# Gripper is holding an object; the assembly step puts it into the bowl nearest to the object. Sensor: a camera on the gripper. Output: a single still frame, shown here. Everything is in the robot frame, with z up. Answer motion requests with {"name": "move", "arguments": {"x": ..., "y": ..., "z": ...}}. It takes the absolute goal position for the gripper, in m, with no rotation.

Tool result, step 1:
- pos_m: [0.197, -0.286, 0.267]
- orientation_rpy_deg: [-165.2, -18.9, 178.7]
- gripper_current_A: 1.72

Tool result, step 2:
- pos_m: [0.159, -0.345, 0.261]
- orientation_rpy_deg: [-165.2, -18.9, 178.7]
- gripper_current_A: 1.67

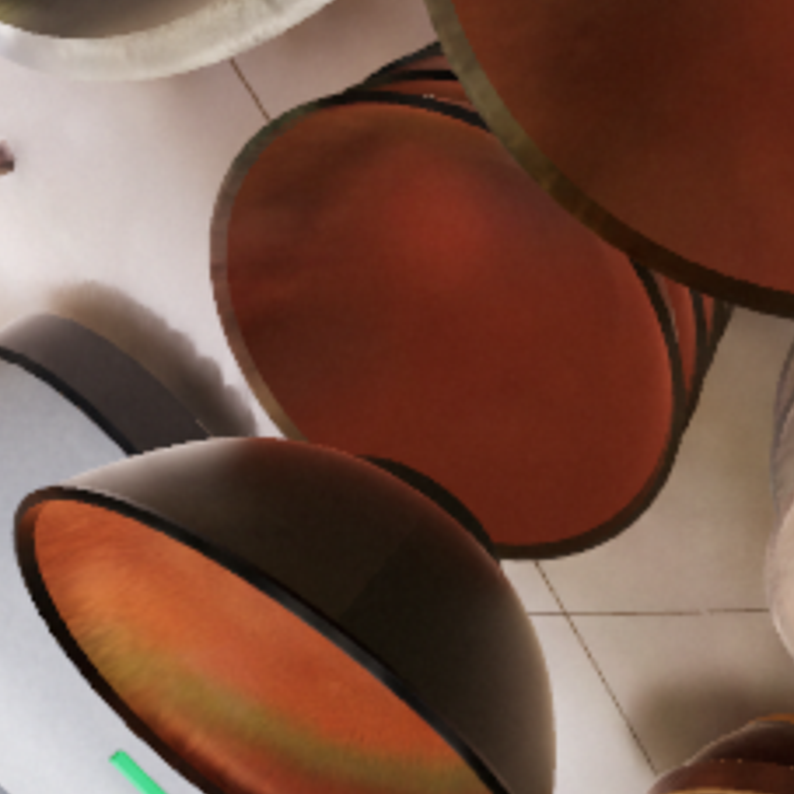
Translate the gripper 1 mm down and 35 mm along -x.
{"name": "move", "arguments": {"x": 0.124, "y": -0.345, "z": 0.260}}

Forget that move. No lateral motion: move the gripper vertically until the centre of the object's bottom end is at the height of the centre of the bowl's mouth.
{"name": "move", "arguments": {"x": 0.159, "y": -0.345, "z": 0.238}}

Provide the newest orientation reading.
[-165.2, -18.9, 178.7]

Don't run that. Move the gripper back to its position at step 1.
{"name": "move", "arguments": {"x": 0.197, "y": -0.286, "z": 0.267}}
